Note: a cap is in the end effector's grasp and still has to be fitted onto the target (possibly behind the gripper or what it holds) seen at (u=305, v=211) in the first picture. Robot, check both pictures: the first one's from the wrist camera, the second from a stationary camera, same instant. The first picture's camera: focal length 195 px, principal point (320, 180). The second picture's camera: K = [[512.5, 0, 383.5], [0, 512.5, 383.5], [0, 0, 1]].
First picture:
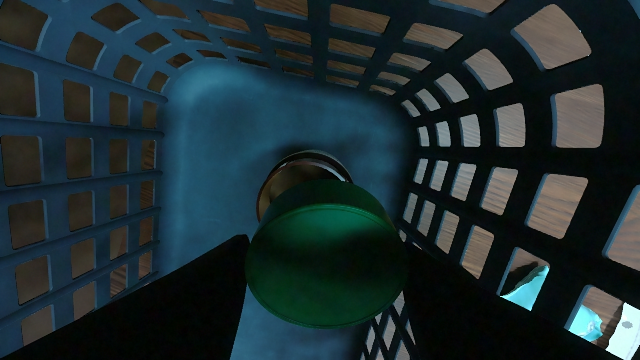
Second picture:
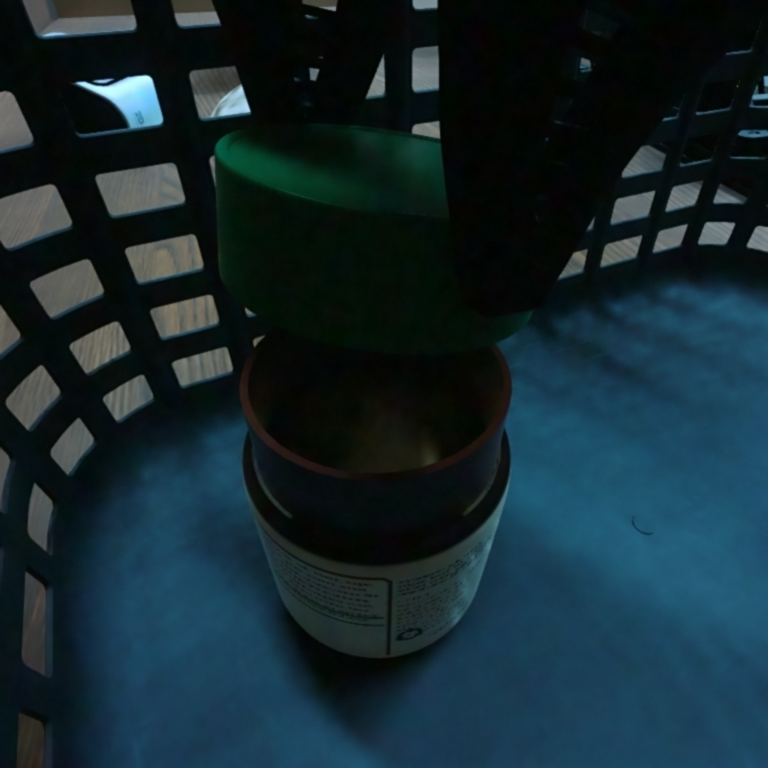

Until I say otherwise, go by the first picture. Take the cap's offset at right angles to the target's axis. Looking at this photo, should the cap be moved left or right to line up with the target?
It should be moved left.
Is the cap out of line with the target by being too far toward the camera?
No
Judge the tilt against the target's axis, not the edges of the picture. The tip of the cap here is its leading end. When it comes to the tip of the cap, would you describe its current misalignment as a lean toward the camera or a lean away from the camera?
Toward
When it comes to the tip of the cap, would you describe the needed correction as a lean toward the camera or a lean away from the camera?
Away
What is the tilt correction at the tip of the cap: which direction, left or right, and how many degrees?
Right, 3.0°
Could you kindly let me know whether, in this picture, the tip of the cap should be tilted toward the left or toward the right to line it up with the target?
The tip should be tilted toward the right.
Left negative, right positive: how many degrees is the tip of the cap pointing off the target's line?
-3.0°
